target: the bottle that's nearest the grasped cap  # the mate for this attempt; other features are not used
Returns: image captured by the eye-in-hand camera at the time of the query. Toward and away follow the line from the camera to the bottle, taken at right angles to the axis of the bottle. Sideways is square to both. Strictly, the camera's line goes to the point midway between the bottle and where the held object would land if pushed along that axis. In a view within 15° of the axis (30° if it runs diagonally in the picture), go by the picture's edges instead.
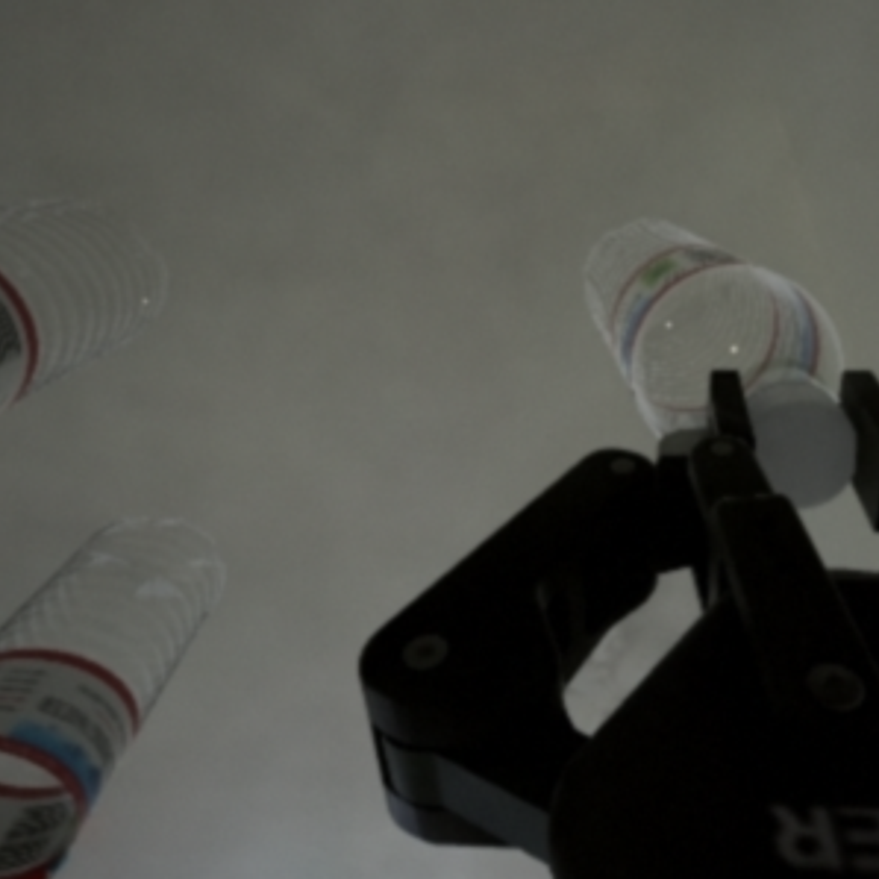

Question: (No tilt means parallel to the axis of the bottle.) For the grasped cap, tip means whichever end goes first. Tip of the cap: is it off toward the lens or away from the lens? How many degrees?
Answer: Away from the lens, 11°
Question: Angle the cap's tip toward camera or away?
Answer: toward
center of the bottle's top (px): [779, 412]
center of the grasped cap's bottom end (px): [787, 433]
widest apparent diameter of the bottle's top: 113 px
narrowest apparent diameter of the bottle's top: 97 px
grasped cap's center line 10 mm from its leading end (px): [795, 449]
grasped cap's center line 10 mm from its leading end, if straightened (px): [804, 451]
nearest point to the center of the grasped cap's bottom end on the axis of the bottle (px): [798, 430]
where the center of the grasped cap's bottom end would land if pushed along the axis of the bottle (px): [769, 415]
